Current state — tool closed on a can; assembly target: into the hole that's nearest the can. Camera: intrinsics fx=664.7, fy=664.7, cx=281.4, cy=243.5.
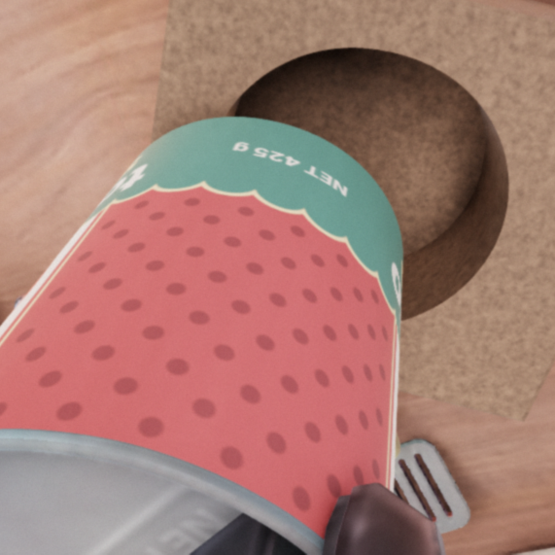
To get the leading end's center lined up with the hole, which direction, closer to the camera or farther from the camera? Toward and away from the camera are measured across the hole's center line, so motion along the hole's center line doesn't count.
Closer
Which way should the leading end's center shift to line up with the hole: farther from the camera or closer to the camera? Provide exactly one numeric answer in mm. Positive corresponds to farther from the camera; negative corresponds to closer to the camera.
-14.2
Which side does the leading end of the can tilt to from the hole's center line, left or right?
Right
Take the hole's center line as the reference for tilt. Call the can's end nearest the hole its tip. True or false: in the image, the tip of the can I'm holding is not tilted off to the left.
True
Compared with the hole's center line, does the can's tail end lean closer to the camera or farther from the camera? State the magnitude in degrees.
Farther, 7°
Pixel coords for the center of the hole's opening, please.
(352, 200)
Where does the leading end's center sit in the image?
(254, 251)
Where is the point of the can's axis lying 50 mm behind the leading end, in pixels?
(189, 424)
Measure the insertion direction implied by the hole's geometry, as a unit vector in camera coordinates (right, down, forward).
[0.11, -0.44, 0.89]
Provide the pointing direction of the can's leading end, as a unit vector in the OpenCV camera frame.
[0.17, -0.54, 0.82]
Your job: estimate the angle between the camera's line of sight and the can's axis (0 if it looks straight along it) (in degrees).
36°
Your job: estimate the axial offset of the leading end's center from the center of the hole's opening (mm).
5.6 mm
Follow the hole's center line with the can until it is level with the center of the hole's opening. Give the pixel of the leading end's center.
(258, 240)
